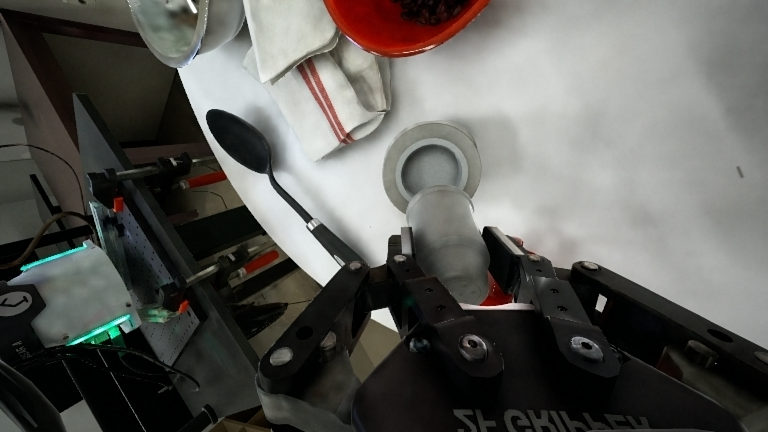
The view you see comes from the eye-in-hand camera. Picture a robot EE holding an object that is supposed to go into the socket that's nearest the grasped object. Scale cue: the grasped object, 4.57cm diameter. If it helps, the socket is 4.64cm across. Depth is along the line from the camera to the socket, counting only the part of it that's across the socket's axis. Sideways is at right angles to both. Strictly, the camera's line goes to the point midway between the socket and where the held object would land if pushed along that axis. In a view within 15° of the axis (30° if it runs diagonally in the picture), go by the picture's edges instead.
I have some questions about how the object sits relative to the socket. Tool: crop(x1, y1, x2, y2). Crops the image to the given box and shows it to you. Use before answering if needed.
crop(340, 50, 620, 330)
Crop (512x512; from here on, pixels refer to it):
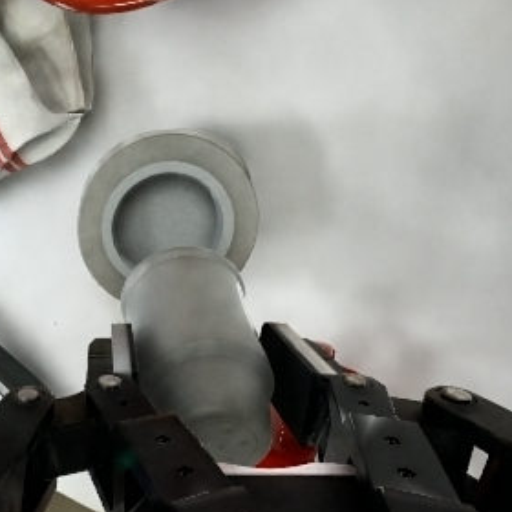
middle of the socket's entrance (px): (167, 228)
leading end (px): (181, 298)
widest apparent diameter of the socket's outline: 113 px
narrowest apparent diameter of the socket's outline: 106 px
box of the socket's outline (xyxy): [111, 172, 223, 280]
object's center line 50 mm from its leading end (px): (204, 391)
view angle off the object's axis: 34°
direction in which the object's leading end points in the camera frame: [0.04, -0.55, 0.83]
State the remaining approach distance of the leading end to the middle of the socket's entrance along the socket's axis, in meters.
Hard to tell at this size: about 0.0190 to 0.0410 m. A closer look would help.
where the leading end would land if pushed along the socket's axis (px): (169, 273)
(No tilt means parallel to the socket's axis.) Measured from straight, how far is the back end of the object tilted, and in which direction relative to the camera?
10°, away from the camera
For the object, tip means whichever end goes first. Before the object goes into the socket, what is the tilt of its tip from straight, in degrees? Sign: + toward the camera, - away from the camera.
+10°
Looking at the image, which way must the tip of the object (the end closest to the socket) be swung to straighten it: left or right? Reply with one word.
left
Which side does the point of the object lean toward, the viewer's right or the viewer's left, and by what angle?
The viewer's right, 6°
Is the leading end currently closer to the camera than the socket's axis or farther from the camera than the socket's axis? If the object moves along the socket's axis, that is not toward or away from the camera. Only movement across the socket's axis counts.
farther
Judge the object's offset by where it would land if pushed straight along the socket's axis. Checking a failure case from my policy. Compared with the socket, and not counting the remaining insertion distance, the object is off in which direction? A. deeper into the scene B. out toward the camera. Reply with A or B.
A
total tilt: 11°
